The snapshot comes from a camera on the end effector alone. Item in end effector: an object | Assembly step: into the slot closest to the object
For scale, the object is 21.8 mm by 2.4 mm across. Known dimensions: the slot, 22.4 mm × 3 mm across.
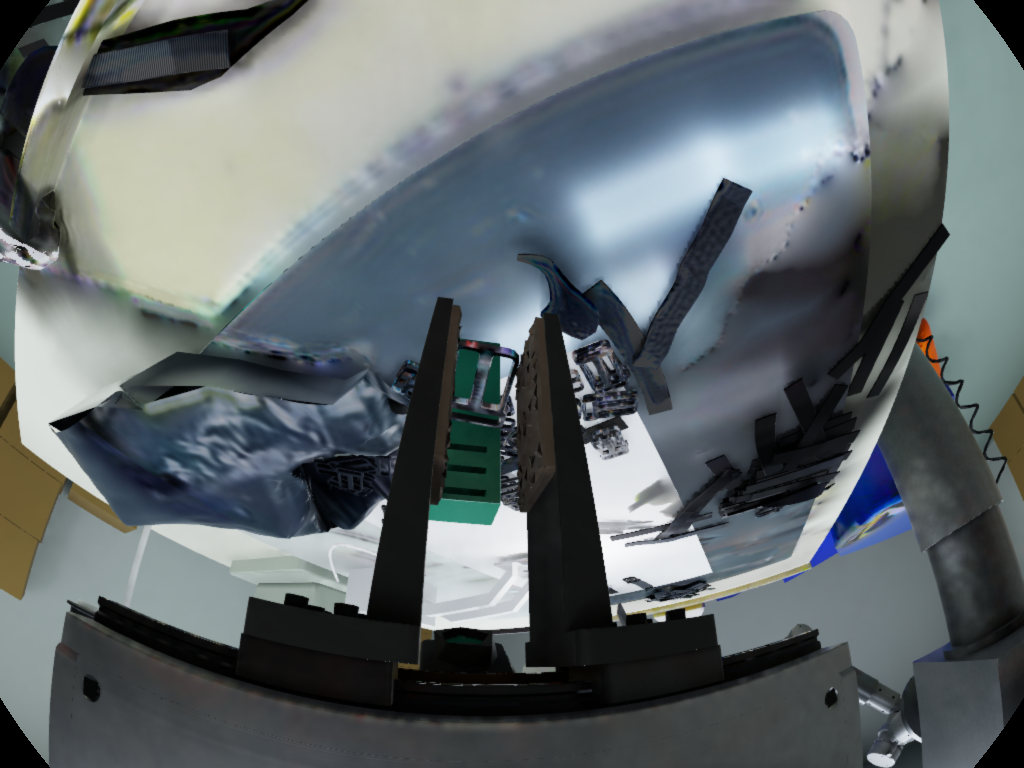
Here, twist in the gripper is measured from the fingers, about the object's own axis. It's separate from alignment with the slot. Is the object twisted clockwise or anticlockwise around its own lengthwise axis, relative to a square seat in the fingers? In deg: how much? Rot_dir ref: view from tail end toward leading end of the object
5 degrees clockwise
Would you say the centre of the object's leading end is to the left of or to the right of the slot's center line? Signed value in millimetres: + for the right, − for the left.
1
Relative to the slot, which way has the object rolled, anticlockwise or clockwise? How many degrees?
5 degrees clockwise
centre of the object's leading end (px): (471, 421)
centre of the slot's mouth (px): (459, 468)
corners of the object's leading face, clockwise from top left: (441, 412), (501, 424), (501, 429), (440, 418)
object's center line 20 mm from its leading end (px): (479, 383)
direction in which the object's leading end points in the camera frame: [-0.20, 0.65, 0.73]
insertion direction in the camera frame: [-0.20, 0.64, 0.74]
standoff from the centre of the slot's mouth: 34 mm
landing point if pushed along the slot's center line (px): (461, 468)
